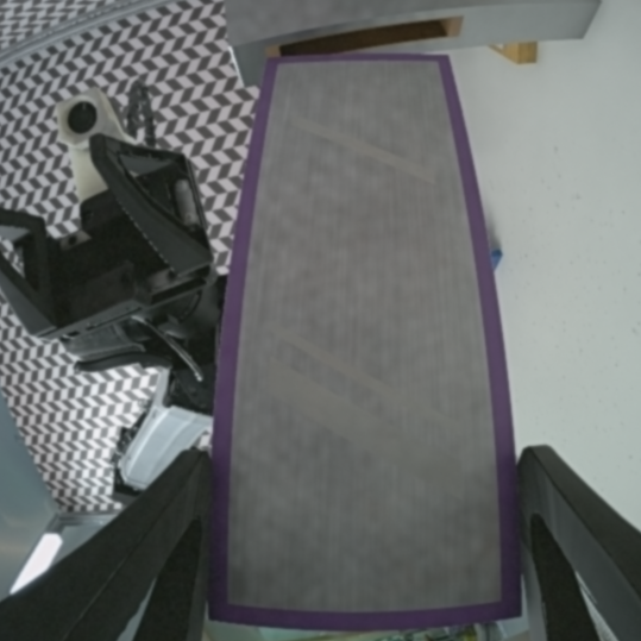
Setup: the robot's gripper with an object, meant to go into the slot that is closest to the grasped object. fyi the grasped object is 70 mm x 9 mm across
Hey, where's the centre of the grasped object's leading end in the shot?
[357, 62]
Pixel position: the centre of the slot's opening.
[367, 38]
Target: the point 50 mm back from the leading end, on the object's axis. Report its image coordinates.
[359, 156]
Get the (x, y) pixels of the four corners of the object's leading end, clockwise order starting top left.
[266, 57], [448, 54], [446, 72], [270, 74]
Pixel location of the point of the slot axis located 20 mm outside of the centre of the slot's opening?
[381, 72]
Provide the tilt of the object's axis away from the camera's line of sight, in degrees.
37°
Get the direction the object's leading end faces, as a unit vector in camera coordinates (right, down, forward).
[-0.01, -0.88, 0.48]
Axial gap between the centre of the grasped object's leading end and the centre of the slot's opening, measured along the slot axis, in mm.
13.0 mm
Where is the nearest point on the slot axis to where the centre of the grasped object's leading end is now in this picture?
[376, 60]
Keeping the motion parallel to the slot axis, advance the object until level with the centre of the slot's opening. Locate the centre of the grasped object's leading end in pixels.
[350, 40]
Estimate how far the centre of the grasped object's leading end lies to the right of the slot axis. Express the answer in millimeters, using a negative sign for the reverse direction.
-7.0
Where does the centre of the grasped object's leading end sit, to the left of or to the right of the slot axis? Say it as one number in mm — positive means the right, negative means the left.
-7.0
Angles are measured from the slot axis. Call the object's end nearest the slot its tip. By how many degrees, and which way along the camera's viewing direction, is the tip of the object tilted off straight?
13° away from the camera
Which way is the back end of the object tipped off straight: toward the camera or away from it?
The back end is tipped toward the camera.
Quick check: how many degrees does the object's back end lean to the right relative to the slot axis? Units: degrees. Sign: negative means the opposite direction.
-10
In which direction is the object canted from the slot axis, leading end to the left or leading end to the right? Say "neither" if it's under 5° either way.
right
